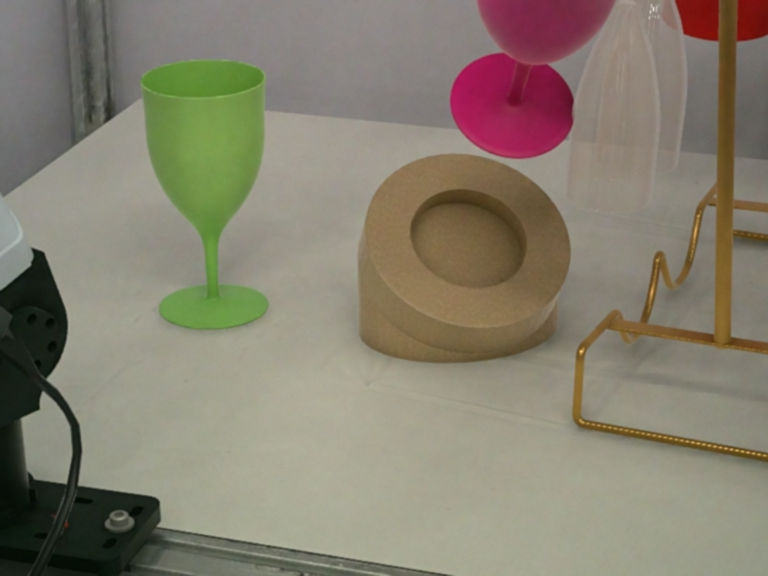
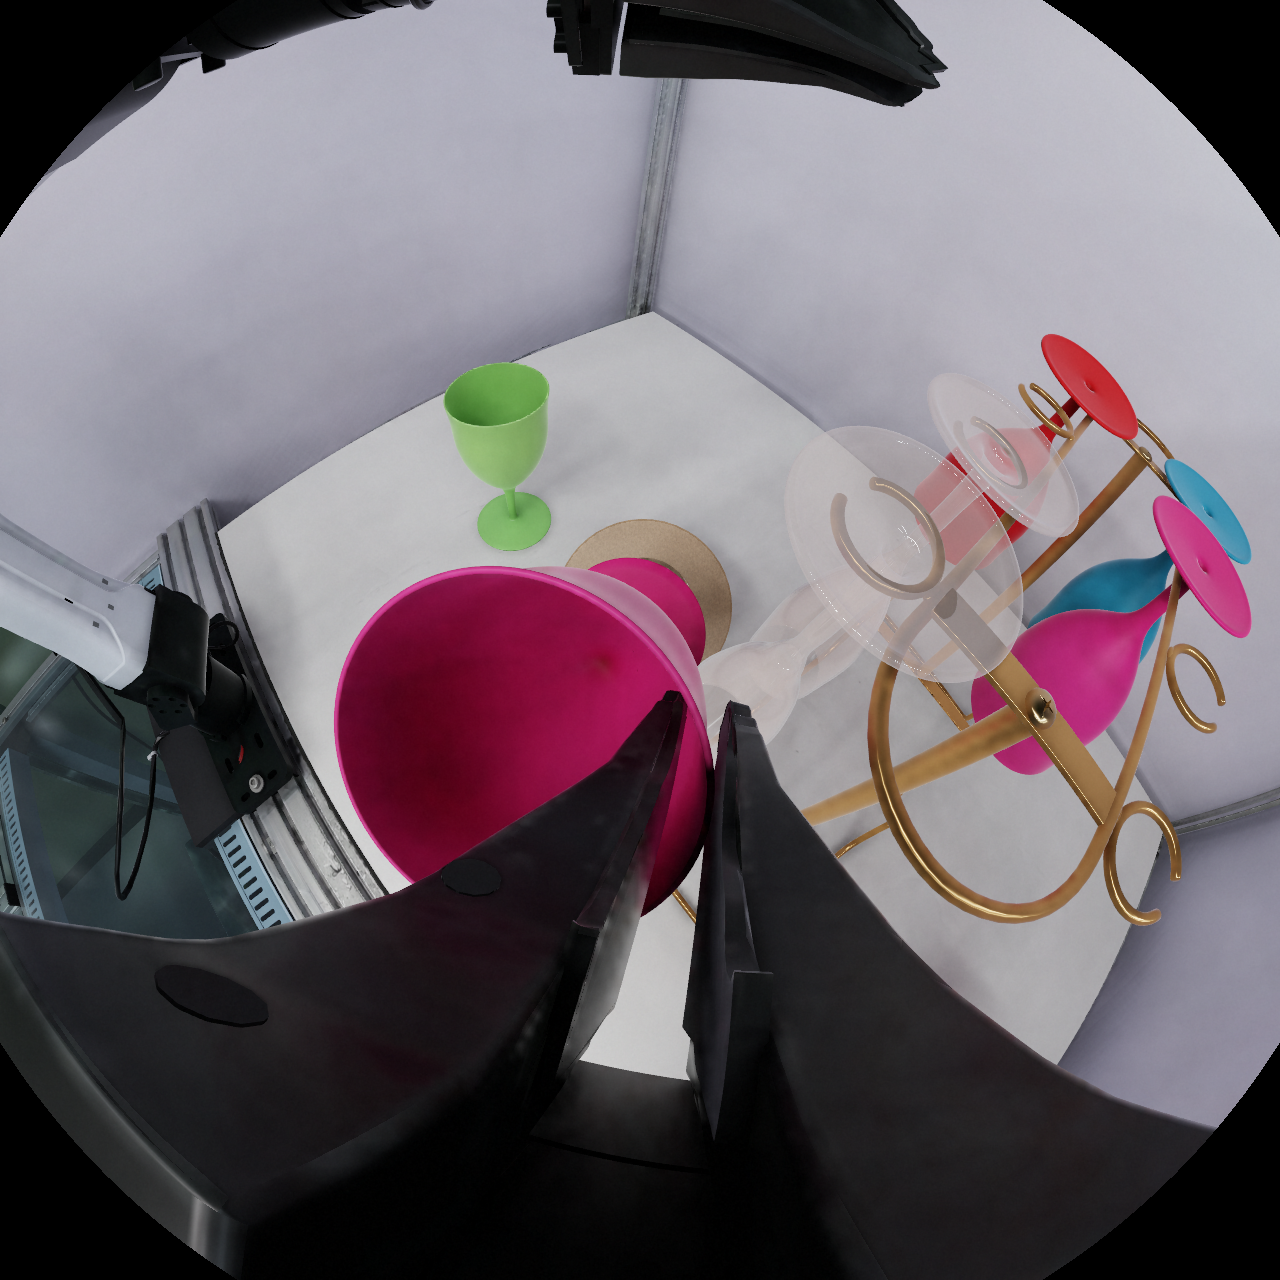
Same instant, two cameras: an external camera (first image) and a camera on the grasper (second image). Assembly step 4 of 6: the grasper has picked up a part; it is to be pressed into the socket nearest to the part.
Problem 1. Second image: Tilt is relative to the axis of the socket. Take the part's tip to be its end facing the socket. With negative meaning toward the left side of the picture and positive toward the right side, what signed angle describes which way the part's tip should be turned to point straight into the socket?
-6°

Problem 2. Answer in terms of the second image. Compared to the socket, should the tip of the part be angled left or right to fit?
Left.

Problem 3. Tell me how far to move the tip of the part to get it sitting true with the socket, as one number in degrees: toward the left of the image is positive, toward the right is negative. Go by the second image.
6°

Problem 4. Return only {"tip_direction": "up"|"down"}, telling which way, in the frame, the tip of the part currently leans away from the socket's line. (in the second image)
{"tip_direction": "up"}

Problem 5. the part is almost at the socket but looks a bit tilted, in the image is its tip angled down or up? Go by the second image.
its tip is angled up.

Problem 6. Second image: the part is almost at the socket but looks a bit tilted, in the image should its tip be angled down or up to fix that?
its tip should be angled down.

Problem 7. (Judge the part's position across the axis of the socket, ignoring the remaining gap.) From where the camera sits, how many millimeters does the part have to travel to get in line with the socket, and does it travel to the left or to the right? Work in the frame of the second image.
2 mm, to the right

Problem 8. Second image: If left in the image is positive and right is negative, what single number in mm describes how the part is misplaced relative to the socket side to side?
+2 mm
